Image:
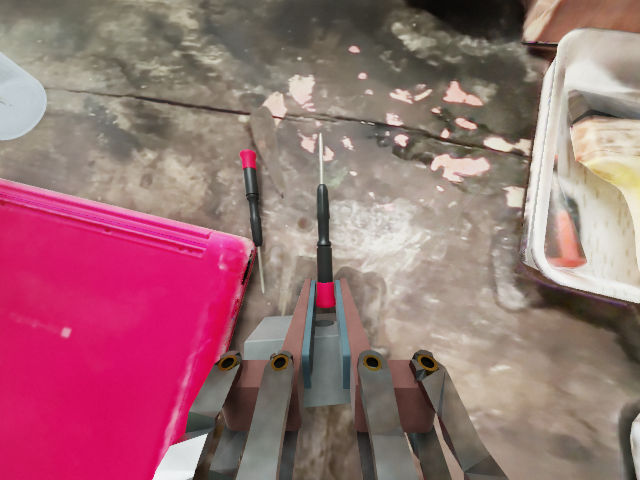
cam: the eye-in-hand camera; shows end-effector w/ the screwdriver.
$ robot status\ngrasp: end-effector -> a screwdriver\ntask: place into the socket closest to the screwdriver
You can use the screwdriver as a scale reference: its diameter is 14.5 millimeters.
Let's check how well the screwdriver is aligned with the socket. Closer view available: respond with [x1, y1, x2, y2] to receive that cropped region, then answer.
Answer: [260, 220, 400, 360]
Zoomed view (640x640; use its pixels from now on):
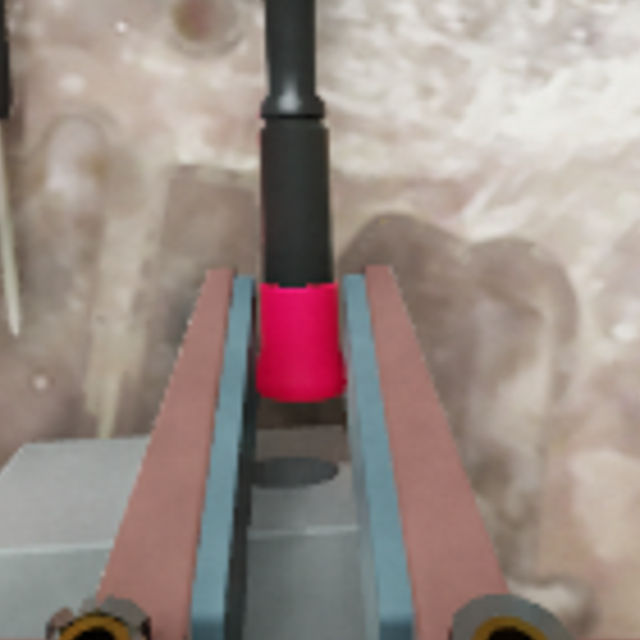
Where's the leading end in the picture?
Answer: [301, 388]
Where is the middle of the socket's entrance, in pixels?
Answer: [286, 471]
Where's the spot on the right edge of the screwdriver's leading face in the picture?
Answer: [350, 387]
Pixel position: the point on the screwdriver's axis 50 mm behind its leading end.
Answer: [291, 58]
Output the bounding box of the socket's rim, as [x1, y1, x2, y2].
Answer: [234, 456, 339, 488]
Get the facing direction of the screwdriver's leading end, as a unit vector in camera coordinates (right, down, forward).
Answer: [0.03, 1.00, -0.07]
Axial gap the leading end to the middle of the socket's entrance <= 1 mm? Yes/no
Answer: no
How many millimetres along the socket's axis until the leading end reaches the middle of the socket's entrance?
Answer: 11.8 mm
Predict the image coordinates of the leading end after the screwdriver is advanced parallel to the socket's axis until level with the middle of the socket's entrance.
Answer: [305, 470]
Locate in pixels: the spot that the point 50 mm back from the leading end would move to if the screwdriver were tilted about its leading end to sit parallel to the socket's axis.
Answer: [288, 62]
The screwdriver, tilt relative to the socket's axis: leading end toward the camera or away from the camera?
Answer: away
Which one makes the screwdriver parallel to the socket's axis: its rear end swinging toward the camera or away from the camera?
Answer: away
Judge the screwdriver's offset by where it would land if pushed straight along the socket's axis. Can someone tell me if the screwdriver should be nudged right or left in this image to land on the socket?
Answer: It should be nudged left.
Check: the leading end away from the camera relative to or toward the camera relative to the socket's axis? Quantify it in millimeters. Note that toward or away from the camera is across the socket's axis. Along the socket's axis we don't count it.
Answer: Can't tell exactly from this view: probably between 7.0 mm toward and 3.0 mm away. I'd look again from closer, or from another side.
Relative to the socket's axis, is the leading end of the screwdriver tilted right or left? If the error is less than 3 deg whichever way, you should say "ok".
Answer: ok
